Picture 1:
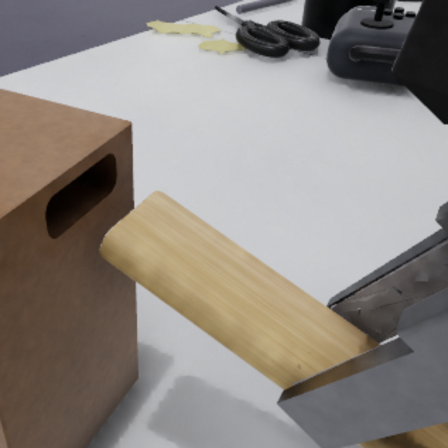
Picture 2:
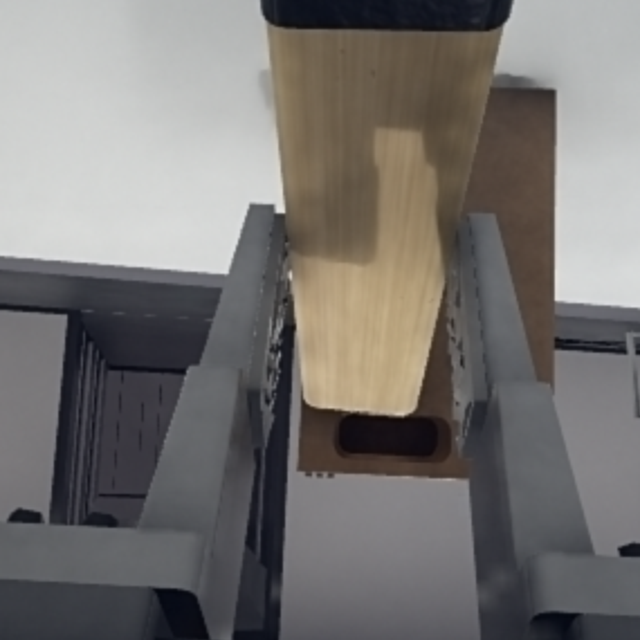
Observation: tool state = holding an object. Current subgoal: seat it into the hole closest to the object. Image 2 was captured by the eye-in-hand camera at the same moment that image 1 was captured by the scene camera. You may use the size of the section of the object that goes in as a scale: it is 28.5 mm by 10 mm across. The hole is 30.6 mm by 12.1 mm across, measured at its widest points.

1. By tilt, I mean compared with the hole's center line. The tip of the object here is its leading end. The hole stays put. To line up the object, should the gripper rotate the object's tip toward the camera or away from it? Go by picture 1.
Rotate the tip 13° away from the camera.
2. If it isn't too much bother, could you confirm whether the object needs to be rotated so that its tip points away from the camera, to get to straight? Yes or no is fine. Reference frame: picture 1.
Yes
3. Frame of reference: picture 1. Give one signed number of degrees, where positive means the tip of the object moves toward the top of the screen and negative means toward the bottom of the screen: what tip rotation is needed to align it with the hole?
-17
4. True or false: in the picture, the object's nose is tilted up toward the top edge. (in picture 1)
True
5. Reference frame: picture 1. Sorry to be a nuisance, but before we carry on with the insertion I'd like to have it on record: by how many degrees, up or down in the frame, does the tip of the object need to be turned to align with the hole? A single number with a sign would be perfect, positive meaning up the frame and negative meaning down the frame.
-17°
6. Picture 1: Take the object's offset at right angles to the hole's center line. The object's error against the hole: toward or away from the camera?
Away
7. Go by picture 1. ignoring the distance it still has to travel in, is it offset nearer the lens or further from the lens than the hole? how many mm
further from the lens, 13.3 mm
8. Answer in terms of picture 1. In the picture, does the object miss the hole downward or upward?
It misses downward in the picture.
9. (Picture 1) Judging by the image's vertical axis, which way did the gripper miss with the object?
Down
